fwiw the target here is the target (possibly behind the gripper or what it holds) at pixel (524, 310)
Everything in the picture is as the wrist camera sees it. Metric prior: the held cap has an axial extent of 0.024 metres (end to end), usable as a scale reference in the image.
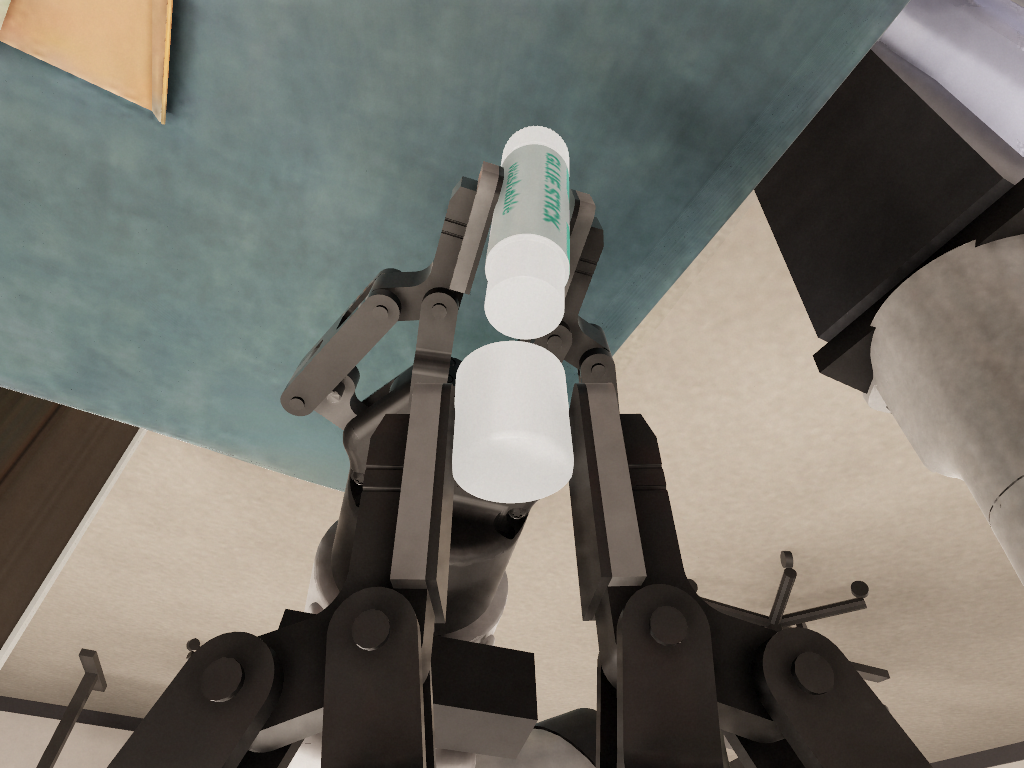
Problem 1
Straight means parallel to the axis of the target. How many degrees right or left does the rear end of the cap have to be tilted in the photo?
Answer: 5° left.

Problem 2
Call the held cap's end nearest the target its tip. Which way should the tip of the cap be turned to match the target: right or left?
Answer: Right

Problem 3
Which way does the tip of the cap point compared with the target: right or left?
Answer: Left

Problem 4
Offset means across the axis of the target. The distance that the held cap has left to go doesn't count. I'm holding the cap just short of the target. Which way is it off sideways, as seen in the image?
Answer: Left.

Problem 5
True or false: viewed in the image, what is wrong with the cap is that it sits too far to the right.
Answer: False

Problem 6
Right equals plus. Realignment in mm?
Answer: 2 mm

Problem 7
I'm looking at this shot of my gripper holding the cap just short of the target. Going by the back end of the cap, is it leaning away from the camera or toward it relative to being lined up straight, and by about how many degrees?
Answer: Away from the camera, 2°

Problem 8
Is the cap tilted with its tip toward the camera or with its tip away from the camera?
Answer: It's tilted 2° with its tip toward the camera.

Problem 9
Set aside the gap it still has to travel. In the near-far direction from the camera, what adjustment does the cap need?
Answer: Move it farther from the camera.

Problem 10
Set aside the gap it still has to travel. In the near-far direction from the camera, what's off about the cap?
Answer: It's too near the camera.
